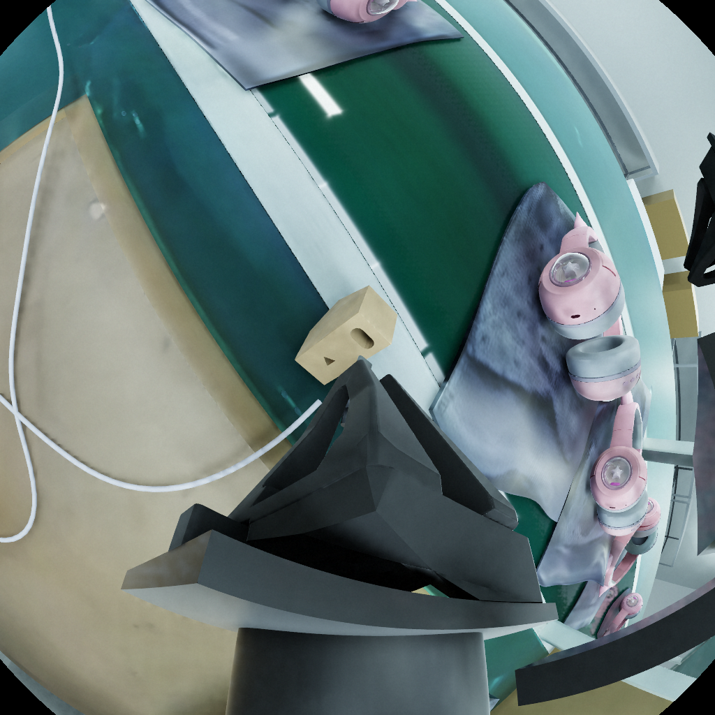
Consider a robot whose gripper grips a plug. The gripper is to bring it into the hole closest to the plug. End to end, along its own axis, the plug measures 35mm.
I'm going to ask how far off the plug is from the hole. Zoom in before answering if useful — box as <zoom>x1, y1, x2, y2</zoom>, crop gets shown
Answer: <zoom>310, 290, 410, 390</zoom>
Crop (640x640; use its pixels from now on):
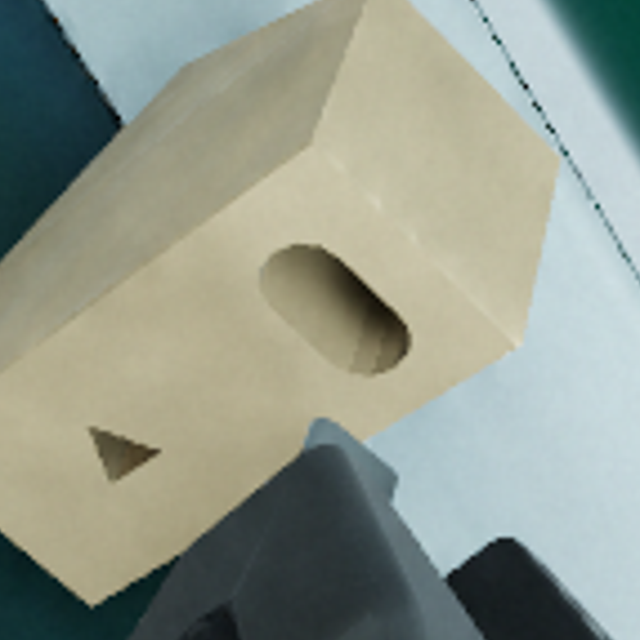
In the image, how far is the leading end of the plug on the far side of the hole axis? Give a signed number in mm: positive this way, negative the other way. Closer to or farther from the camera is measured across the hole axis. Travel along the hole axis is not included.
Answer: 3.7
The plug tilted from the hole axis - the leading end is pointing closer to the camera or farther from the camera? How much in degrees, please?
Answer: 9 degrees closer
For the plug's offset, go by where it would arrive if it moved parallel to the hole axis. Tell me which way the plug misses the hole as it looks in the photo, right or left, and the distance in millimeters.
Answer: Right, 4.5 millimeters
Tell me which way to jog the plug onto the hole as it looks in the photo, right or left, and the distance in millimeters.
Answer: Left, 4.5 millimeters
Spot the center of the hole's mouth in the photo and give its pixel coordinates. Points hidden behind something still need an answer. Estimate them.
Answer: [334, 311]
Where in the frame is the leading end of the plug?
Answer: [354, 452]
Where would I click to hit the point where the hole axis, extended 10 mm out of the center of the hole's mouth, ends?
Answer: [306, 395]
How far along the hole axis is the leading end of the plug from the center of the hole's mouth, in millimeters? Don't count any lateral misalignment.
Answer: 10.1 mm
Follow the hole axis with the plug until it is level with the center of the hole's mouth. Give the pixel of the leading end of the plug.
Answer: [380, 365]
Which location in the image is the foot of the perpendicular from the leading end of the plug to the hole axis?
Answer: [305, 396]
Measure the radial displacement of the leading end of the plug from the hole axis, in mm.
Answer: 5.8
